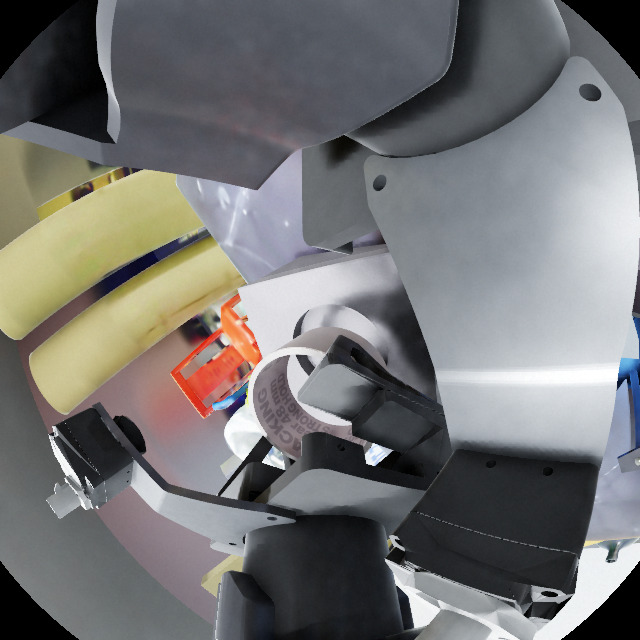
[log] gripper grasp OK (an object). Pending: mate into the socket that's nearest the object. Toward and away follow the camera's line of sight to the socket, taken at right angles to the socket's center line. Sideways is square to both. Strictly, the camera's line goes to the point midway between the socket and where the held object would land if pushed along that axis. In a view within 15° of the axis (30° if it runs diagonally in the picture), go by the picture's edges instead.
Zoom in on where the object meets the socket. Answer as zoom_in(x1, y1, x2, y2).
zoom_in(210, 270, 420, 480)
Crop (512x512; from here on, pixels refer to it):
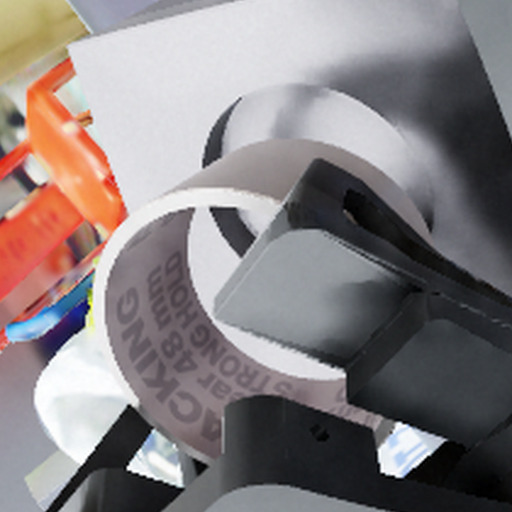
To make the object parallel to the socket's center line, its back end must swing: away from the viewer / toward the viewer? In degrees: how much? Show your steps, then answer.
If it were straight, the object would be seen about 43° from end-on
It's seen about 31° from end-on
Its back end leans 43 - 31 = 12° toward the viewer, so its leading end points away from the viewer
=> away, 12°
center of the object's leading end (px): (300, 273)
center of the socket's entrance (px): (310, 202)
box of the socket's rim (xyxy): [202, 84, 432, 304]
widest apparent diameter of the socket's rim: 249 px
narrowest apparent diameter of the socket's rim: 199 px
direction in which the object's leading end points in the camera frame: [0.36, -0.21, 0.91]
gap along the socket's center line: 31.1 mm
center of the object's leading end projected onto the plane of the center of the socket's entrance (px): (337, 222)
